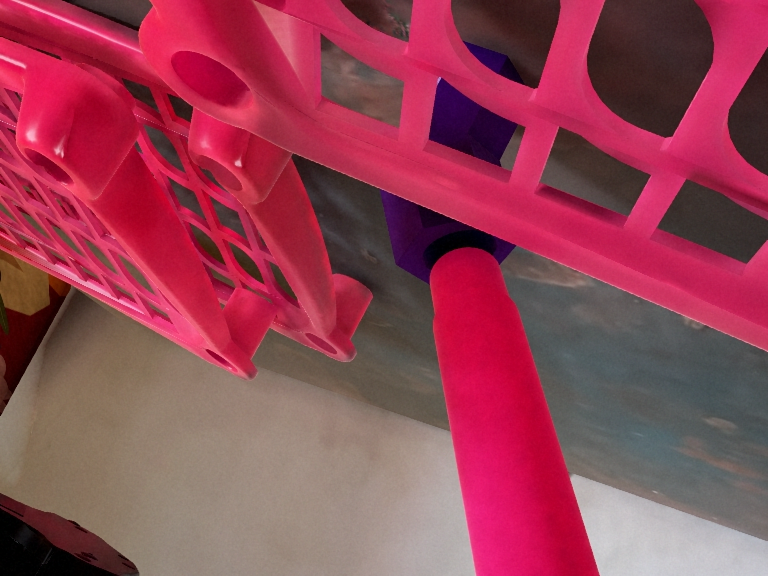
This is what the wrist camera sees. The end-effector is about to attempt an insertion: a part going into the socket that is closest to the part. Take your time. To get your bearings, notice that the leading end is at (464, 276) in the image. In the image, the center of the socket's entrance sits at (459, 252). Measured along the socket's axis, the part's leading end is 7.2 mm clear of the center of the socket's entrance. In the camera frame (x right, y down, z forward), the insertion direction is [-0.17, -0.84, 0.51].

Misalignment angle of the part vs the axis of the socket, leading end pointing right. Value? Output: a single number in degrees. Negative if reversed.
0
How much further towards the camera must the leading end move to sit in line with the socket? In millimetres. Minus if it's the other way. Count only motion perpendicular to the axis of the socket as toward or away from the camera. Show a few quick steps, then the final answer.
Leading end at (464, 276), socket at (459, 252)
Gap along the axis ≈ 7.2 mm
Pushed straight in, it lands at (460, 257)
Its miss has a component of 5.1 px away from the camera
Scale that way ≈ 1.64 px/mm
Offset = 5.1 / 1.64 = 3.1 mm
So: 3.1
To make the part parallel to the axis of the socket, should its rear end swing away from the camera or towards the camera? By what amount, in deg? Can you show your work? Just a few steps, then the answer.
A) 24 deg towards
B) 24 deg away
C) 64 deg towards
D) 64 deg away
If it were straight, the part would be seen about 60° from end-on
It's seen about 36° from end-on
Its rear end leans 60 - 36 = 24° towards the camera, so its leading end points away from the camera
So: B
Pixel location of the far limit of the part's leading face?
(471, 303)
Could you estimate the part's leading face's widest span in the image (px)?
72 px
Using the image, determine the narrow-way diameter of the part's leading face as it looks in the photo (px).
58 px
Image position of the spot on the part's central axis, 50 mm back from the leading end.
(489, 379)
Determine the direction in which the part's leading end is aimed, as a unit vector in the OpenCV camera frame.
[-0.06, -0.58, 0.82]
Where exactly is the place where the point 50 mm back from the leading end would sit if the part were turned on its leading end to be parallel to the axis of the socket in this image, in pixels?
(501, 420)
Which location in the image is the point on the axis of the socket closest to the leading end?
(464, 271)
